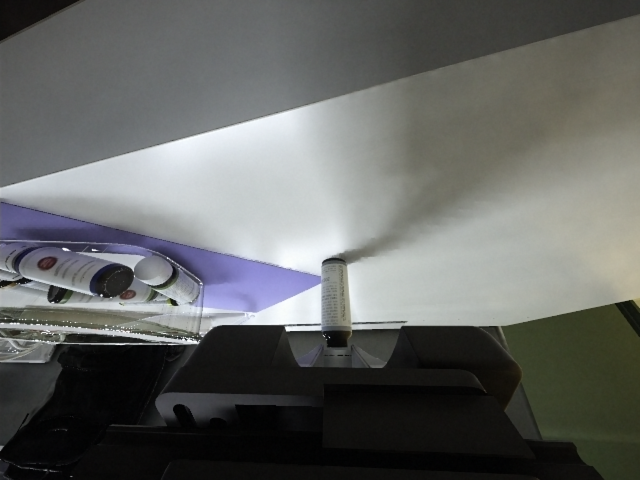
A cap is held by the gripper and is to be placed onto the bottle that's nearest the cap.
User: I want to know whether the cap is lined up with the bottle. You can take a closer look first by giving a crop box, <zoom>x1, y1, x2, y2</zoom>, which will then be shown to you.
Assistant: <zoom>290, 310, 390, 410</zoom>
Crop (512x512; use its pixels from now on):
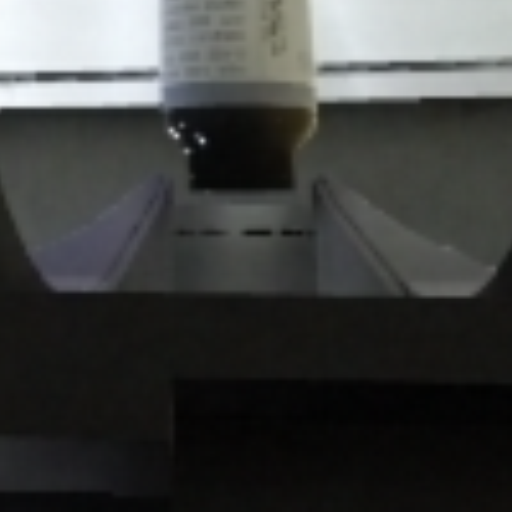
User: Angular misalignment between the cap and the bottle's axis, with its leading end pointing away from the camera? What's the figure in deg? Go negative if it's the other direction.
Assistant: +1
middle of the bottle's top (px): [241, 191]
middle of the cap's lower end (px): [242, 205]
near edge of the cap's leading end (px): [242, 204]
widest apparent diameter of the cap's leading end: 146 px
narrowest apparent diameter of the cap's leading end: 4 px
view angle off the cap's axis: 89°
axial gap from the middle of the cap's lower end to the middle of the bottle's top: 1.9 mm
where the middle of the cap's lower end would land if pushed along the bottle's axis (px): [241, 191]
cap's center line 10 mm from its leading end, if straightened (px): [245, 287]
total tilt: 1°
